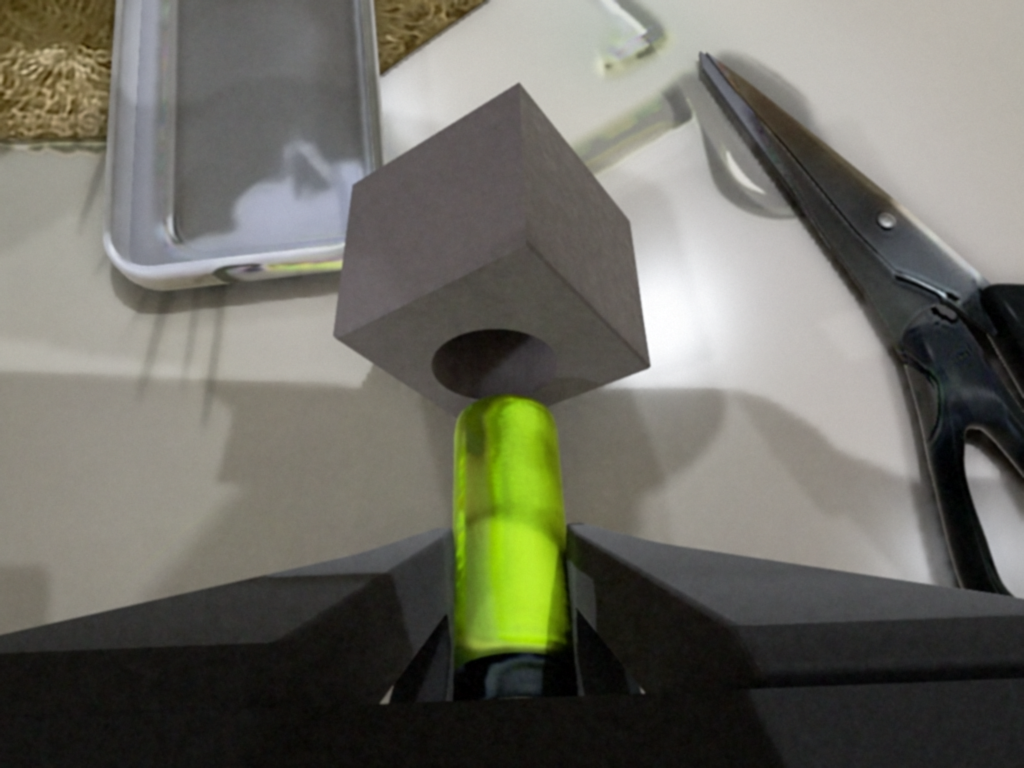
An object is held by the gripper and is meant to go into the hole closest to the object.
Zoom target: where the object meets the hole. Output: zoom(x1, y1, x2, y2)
zoom(140, 188, 720, 768)
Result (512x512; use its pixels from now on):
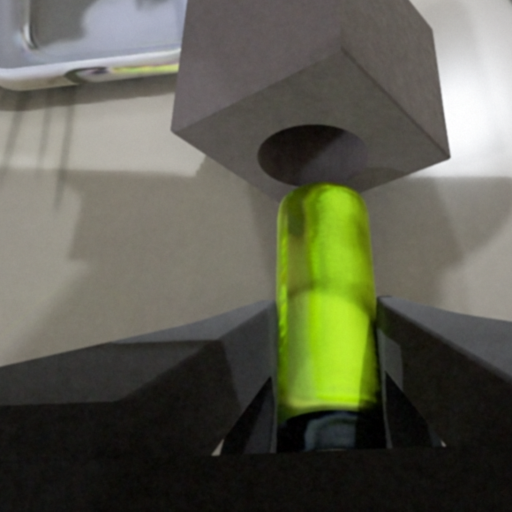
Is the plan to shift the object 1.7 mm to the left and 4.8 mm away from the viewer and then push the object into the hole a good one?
No. That move goes the wrong way. Tilt the object's back end 6.3° away from the viewer, pivoting on its leading end. Shift the object 1.7 mm to the left and 4.8 mm toward the viewer. Then slide it straight in.
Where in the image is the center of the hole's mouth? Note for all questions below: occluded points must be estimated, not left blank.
(313, 158)
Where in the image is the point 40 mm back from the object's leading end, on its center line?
(329, 411)
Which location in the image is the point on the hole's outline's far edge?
(314, 187)
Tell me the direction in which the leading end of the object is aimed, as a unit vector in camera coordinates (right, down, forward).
[-0.03, -0.77, 0.63]
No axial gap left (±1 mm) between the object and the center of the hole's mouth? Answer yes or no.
No
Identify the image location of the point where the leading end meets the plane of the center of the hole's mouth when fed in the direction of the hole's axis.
(322, 171)
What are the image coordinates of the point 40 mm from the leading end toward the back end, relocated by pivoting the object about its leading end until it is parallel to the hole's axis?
(327, 419)
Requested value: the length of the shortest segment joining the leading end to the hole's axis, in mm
5.0 mm
